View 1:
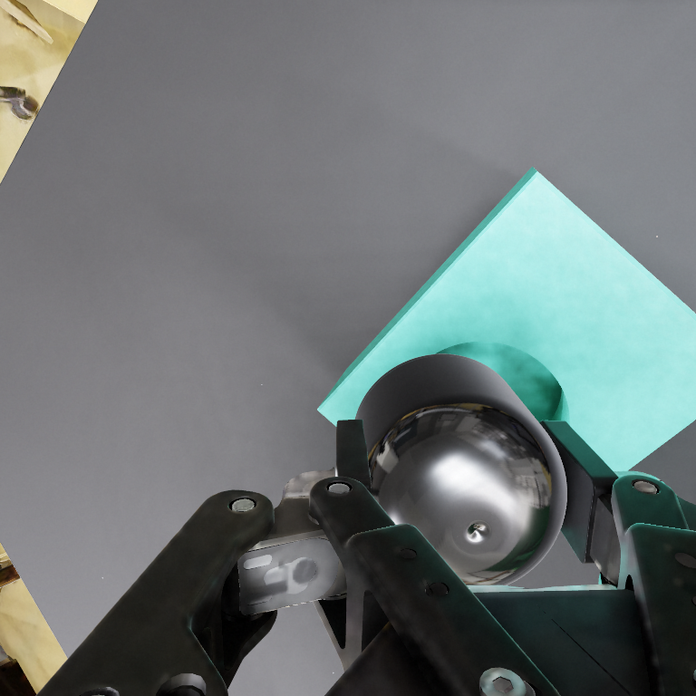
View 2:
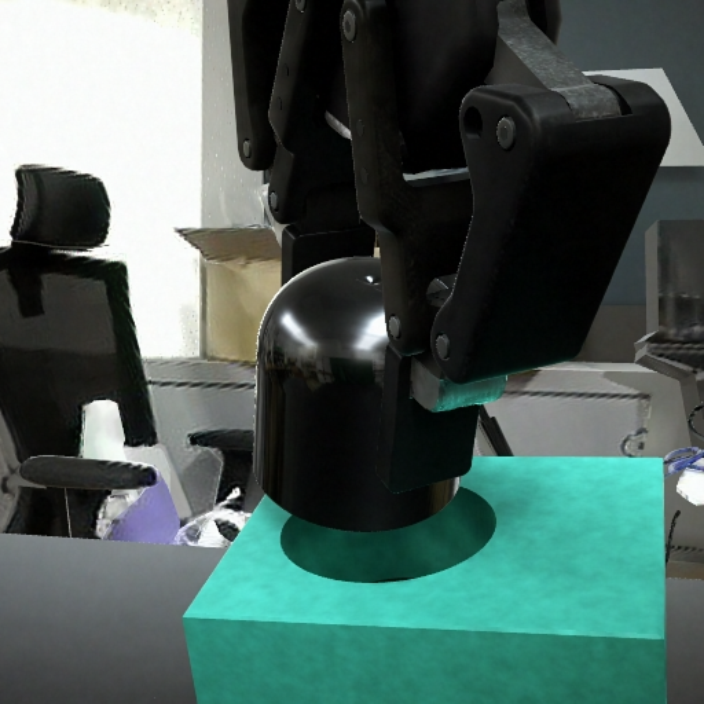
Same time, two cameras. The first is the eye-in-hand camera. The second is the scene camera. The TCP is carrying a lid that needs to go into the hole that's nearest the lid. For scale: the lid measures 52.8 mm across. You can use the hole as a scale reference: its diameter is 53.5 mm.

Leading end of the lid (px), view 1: (437, 435)
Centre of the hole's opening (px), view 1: (481, 420)
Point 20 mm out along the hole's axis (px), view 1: (478, 449)
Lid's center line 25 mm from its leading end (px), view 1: (453, 473)
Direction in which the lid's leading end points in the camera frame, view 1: [-0.02, -0.27, 0.96]
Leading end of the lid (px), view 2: (357, 463)
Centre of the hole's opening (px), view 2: (387, 526)
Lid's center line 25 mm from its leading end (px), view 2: (363, 381)
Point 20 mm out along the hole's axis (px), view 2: (379, 452)
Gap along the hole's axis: 13 mm
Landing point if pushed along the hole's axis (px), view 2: (362, 507)
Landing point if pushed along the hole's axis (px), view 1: (442, 418)
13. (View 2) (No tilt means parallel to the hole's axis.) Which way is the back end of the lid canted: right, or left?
It's canted right.
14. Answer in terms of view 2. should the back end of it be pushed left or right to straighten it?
left
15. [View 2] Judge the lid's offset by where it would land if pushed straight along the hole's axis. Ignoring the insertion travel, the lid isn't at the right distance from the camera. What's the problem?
It's too far from the camera.
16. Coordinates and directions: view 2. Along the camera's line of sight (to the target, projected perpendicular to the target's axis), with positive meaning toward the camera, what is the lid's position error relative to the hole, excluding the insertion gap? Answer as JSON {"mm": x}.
{"mm": -11}
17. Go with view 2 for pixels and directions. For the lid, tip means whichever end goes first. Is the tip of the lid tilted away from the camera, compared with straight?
Yes
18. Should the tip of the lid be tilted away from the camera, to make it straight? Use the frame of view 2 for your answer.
No
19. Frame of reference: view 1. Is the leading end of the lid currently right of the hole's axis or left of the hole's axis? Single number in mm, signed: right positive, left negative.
-13
